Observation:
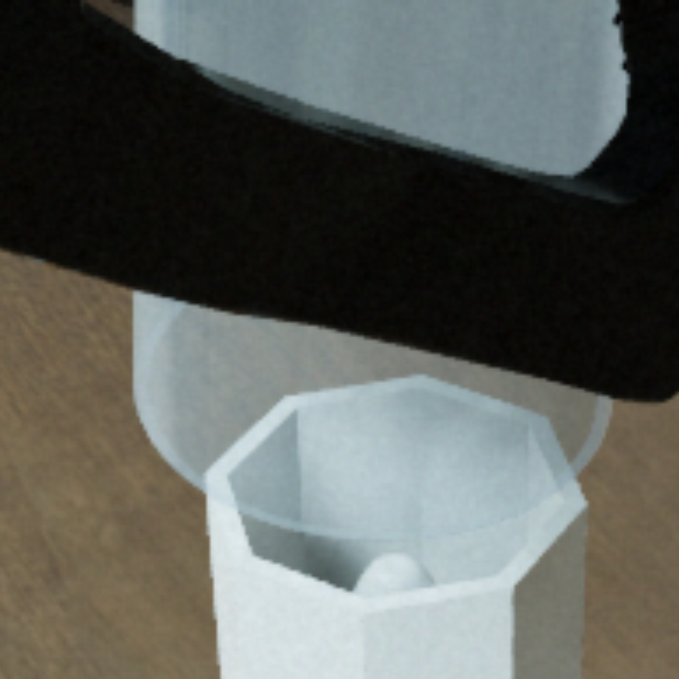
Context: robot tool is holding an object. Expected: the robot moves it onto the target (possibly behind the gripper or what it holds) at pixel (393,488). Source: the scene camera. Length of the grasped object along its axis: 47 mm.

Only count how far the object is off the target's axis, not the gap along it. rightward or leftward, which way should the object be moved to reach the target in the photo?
rightward
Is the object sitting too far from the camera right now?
Yes
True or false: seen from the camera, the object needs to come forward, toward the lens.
True
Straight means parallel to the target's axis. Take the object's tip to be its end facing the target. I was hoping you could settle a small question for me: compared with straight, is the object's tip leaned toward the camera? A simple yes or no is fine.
No
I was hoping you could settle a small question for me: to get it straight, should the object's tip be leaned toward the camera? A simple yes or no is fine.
Yes
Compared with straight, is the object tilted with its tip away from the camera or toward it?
It's tilted with its tip away from the camera.
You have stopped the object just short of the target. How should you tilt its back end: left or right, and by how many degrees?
Left, 4°
